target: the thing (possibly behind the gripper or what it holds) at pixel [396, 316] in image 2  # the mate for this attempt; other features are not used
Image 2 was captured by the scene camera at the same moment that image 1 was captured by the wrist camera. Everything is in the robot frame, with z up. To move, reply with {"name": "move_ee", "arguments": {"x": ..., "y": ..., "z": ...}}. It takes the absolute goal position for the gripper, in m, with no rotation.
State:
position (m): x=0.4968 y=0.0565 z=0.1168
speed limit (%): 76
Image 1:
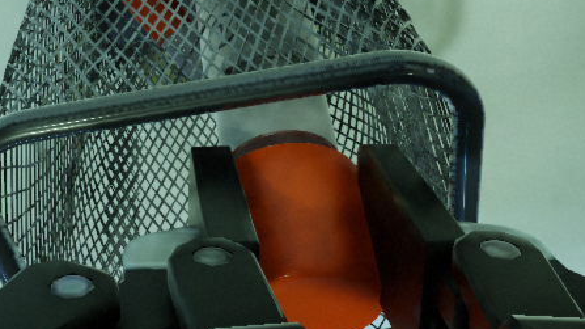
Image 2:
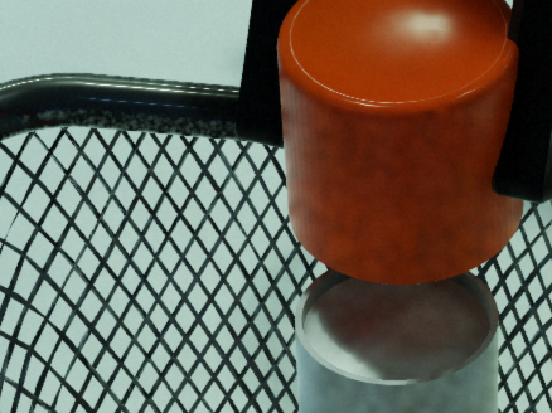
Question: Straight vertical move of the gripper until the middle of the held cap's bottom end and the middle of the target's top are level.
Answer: {"name": "move_ee", "arguments": {"x": 0.4968, "y": 0.0565, "z": 0.1067}}
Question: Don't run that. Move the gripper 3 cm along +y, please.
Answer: {"name": "move_ee", "arguments": {"x": 0.4968, "y": 0.0865, "z": 0.1168}}
